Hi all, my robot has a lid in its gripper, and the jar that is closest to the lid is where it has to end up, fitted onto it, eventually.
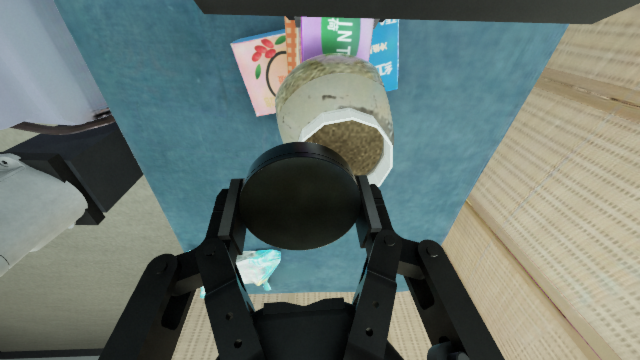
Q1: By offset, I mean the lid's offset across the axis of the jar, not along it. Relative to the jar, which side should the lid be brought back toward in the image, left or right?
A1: Right

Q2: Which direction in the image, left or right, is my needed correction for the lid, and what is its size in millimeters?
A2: Right, 26.6 mm

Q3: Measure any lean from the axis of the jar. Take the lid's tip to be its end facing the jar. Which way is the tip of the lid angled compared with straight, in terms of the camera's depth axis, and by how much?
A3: Away from the camera, 4°

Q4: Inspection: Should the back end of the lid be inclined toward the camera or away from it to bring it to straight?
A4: The back end should be inclined 4° away from the camera.

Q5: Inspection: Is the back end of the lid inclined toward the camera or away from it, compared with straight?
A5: The back end is inclined 4° toward the camera.

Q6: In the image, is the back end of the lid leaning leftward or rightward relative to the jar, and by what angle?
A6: Rightward, 3°

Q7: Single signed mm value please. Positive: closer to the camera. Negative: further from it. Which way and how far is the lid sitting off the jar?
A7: -11.9

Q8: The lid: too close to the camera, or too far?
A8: Too far

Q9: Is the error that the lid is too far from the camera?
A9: Yes
